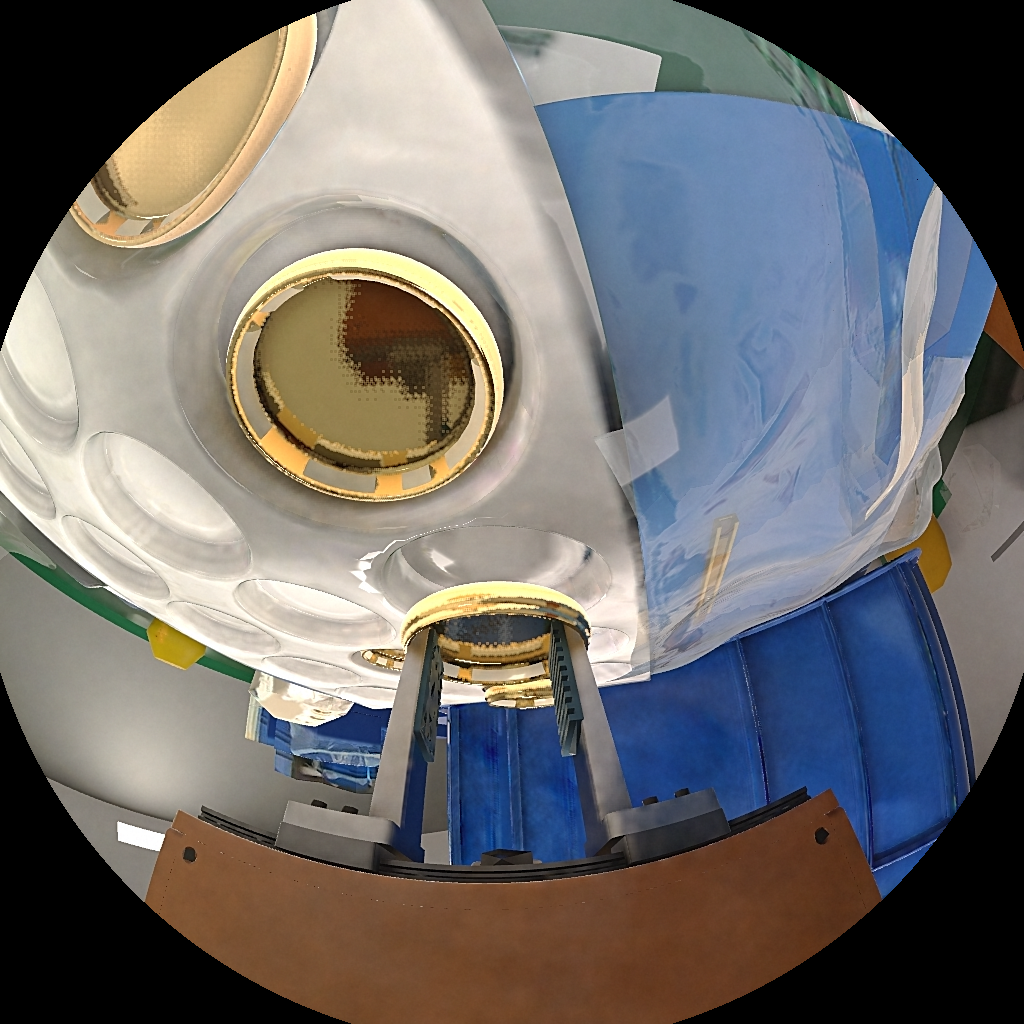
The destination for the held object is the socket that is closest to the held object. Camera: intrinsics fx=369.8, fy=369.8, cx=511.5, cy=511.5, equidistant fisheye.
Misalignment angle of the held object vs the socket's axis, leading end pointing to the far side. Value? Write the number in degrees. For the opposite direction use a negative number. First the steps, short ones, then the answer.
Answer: Leading end at (495, 630)
10 mm back along its center line: (496, 655)
If it were straight, that would be at (496, 656)
The difference has a component of 1.0 px to the near side
At about 0.76 px/mm, that's 1.0 / 0.76 = 1.3 mm
Its rear end leans asin(1.3 / 10) = 7° that way, so its leading end points to the far side
Answer: 7
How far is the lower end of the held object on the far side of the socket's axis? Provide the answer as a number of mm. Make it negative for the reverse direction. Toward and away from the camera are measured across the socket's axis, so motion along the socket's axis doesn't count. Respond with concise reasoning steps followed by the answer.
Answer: Leading end at (495, 630), socket at (496, 594)
Gap along the axis ≈ 12.5 mm
Pushed straight in, it lands at (494, 599)
Its miss has a component of 4.5 px to the far side
Scale that way ≈ 1.12 px/mm
Offset = 4.5 / 1.12 = 4.0 mm
Answer: 4.0
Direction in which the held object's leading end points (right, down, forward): [-0.05, -0.70, 0.71]
